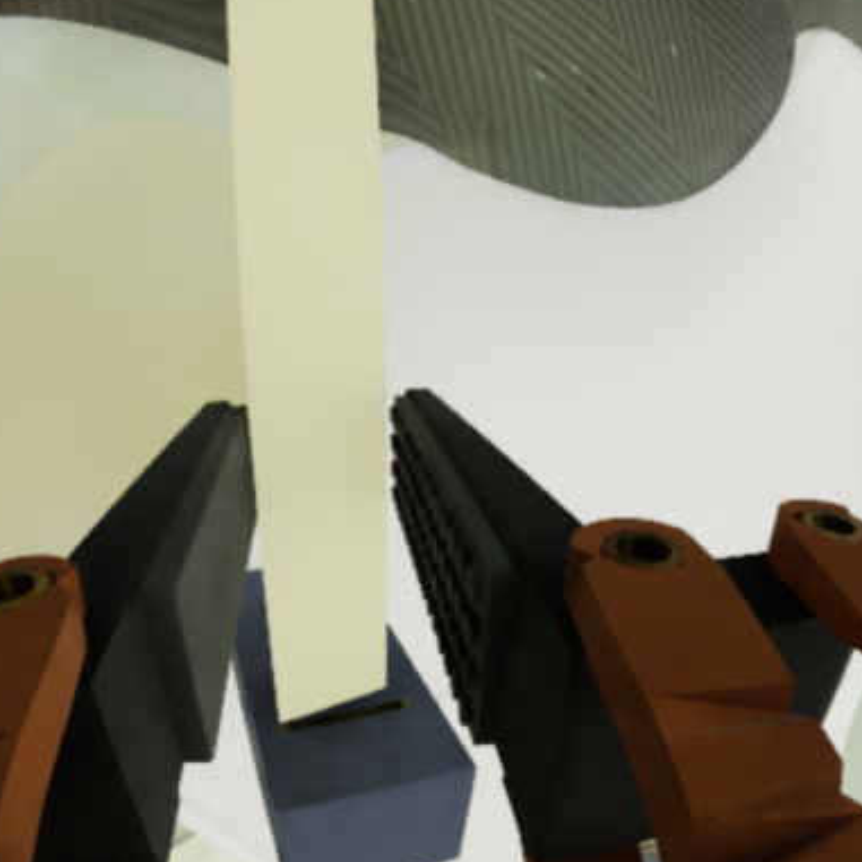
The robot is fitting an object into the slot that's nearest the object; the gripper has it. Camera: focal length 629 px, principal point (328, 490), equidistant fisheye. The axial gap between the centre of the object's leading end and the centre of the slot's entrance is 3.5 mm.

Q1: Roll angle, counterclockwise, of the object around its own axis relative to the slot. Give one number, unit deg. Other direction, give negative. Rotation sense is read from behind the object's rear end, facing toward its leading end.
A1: 11

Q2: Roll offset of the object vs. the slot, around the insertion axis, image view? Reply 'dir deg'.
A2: ccw 11

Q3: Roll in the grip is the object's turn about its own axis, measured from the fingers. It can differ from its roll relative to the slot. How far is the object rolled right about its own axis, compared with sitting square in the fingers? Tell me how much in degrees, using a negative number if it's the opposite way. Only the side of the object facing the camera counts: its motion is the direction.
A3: 24

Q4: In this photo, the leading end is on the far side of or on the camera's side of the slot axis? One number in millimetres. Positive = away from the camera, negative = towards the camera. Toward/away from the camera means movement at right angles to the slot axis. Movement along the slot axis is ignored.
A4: 0

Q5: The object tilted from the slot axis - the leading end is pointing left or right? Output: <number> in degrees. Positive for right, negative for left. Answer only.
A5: 0

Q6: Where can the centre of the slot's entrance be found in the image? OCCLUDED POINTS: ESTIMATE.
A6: (345, 716)

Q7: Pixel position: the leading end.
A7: (333, 704)

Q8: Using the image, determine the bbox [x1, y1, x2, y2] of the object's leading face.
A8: [279, 684, 385, 723]

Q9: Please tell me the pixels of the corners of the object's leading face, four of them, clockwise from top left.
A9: (279, 719), (382, 684), (385, 688), (281, 723)

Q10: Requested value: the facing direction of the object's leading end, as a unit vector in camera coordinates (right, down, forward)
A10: [0.04, 0.92, 0.38]

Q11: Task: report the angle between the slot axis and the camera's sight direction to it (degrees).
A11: 47

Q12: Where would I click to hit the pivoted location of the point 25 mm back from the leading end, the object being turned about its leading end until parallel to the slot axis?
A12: (330, 608)

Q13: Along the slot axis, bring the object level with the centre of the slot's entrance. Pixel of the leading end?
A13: (334, 715)

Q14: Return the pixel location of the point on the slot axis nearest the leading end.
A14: (345, 704)
